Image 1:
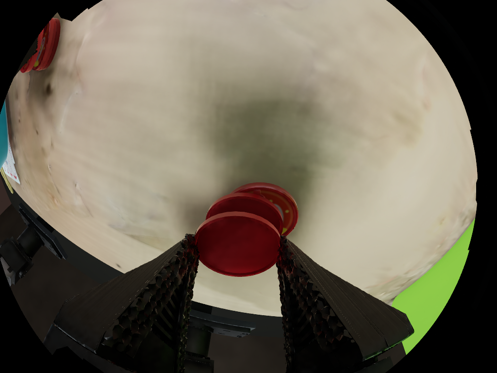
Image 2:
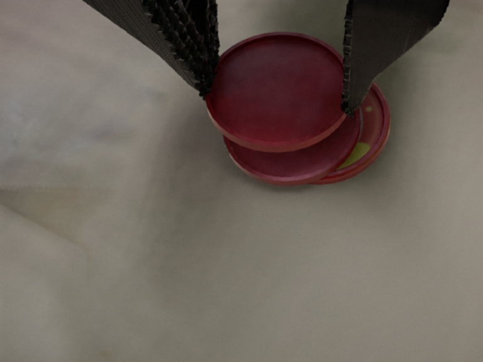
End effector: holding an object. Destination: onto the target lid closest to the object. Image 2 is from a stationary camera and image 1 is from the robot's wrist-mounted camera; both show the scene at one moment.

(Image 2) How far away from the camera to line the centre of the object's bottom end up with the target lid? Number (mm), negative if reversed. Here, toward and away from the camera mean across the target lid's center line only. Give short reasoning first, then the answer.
Image 2: leading end at [278, 93], target lid at [290, 119]
Image 1: leading end at [237, 246], target lid at [243, 228]
Let g be the gap along the axis, d the offset away from image 2's camera, and s the offset to the right in image 2
s ≈ -2.0 mm
In image 2 it looks 9.5 mm out along the axis: 0.56 g + 0.83 d + 0.01 s = 9.5
In image 1 it looks 10.7 mm out along the axis: 0.71 g - 0.64 d - 0.3 s = 10.7
Solving: g = 15.3 mm, d = 1.2 mm
Answer: -1.2
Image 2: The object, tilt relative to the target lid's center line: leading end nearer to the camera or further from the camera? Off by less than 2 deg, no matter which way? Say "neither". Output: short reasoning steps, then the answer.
Leading end at [278, 93]
10 mm back along its center line: [277, 74]
If it were straight, that would be at [274, 76]
The difference has a component of 1.4 px further from the camera
At about 2.41 px/mm, that's 1.4 / 2.41 = 0.6 mm
Its rear end leans asin(0.6 / 10) = 3° that way, so its leading end points nearer to the camera
Answer: Nearer
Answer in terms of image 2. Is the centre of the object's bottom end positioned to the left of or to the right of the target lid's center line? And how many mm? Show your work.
Leading end at [278, 93], target lid at [290, 119]
Gap along the axis ≈ 15.3 mm
Pushed straight on, it lands at [284, 118]
Its miss has a component of 5.4 px to the left
Scale that way ≈ 2.78 px/mm
Offset = 5.4 / 2.78 = 1.9 mm
Answer: 1.9 mm left
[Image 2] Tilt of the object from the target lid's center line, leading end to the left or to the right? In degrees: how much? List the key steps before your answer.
Leading end at [278, 93]
10 mm back along its center line: [277, 74]
If it were straight, that would be at [274, 76]
The difference has a component of 2.9 px to the right
At about 3.05 px/mm, that's 2.9 / 3.05 = 1.0 mm
Its rear end leans asin(1.0 / 10) = 6° that way, so its leading end points to the left
Answer: 6 deg left
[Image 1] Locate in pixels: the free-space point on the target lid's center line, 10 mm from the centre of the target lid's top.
[242, 240]
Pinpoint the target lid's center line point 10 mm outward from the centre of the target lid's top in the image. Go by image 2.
[286, 103]
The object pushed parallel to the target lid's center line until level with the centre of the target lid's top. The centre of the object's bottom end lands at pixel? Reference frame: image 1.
[240, 227]
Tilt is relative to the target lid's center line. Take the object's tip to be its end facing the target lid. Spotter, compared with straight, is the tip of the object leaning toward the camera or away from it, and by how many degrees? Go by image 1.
Away from the camera, 5°
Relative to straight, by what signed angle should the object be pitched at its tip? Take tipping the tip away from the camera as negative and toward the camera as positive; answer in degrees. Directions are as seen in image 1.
+5°
